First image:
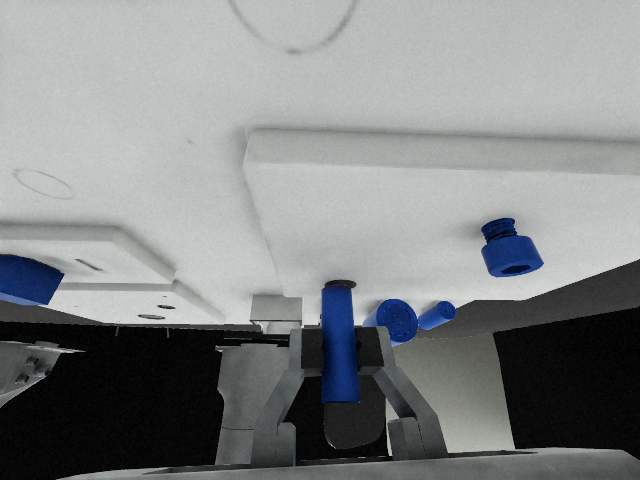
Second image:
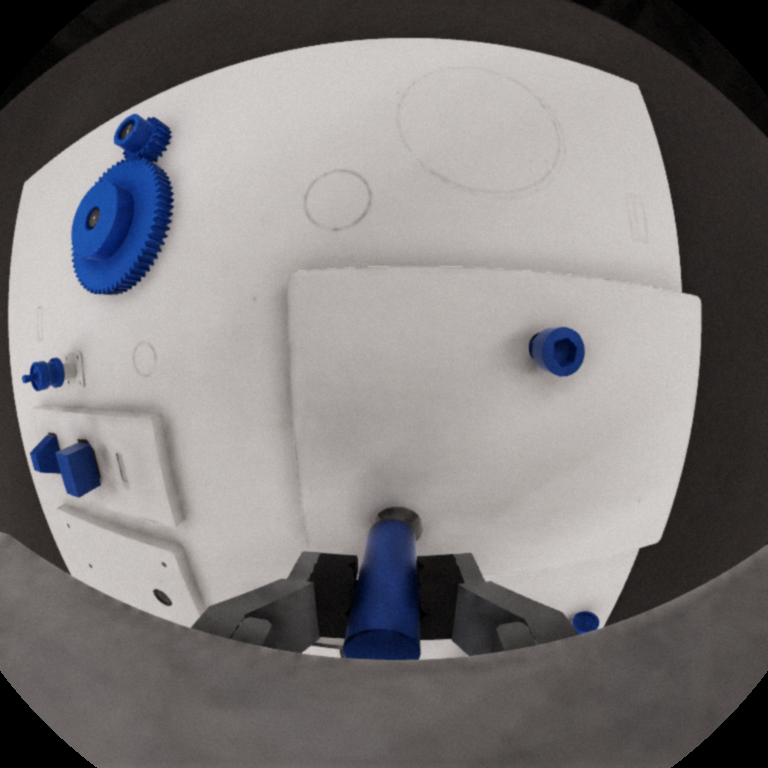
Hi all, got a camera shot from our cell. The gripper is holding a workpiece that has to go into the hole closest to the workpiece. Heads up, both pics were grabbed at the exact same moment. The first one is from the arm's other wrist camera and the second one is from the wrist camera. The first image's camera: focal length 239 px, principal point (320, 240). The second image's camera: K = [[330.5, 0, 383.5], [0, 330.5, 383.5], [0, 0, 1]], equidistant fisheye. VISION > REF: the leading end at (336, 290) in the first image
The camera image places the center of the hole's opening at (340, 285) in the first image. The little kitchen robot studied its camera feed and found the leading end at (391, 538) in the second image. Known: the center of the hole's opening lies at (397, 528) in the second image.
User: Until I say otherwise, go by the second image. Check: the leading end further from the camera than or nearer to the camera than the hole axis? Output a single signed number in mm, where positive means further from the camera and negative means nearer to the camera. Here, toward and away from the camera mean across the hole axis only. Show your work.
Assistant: The second image: leading end at (391, 538), hole at (397, 528)
The first image: leading end at (336, 290), hole at (340, 285)
Let g be the gap along the axis, d the offset away from the second image's camera, and s the offset to the right in the second image
s ≈ -1.8 mm
In the second image it looks 3.6 mm out along the axis: 0.56 g + 0.83 d + 0.01 s = 3.6
In the first image it looks 2.4 mm out along the axis: 0.95 g + 0.32 d + 0.05 s = 2.4
Solving: g = 1.5 mm, d = 3.4 mm
=> +3.4
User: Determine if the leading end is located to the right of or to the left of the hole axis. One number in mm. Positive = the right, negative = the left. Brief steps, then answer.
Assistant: Leading end at (391, 538), hole at (397, 528)
Gap along the axis ≈ 1.6 mm
Pushed straight in, it lands at (391, 536)
Its miss has a component of 5.3 px to the left
Scale that way ≈ 3.01 px/mm
Offset = 5.3 / 3.01 = 1.8 mm
=> -1.8
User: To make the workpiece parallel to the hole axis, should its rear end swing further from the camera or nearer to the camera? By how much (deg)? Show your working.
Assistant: If it were straight, the workpiece would be seen about 36° from end-on
It's seen about 31° from end-on
Its rear end leans 36 - 31 = 5° nearer to the camera, so its leading end points further from the camera
=> 5 deg further
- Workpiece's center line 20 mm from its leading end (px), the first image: (338, 328)
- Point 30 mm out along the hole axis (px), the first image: (343, 347)
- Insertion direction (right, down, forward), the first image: [0.00, -0.87, 0.50]
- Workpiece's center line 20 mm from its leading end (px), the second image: (388, 573)
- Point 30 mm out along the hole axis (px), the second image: (394, 591)
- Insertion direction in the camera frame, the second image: [0.06, -0.16, 0.99]
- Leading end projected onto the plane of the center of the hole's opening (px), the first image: (336, 287)
